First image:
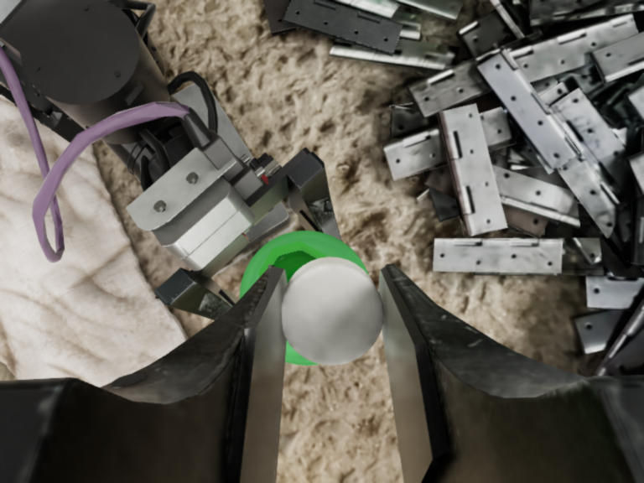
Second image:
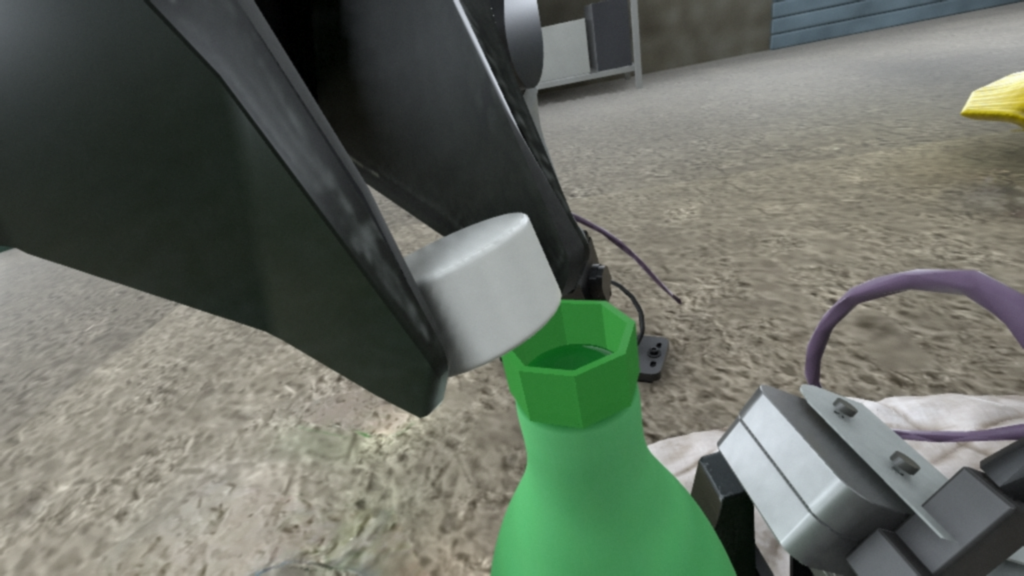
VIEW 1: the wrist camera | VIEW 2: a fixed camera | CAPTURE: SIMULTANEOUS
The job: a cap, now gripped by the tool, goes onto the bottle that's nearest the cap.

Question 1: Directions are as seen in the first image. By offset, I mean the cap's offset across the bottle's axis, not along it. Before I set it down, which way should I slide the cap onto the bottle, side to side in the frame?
Left
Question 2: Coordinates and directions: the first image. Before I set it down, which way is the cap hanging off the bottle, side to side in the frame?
Right
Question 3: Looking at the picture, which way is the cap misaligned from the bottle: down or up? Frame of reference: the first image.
Down
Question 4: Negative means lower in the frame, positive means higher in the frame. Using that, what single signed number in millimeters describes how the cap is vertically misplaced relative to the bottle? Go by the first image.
-8.9 mm
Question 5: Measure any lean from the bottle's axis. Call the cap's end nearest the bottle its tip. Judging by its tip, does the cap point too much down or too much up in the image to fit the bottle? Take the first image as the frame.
up
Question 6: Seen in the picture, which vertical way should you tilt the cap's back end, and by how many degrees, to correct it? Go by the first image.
Up, 16°
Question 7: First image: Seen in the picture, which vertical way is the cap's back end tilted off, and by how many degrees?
Down, 16°
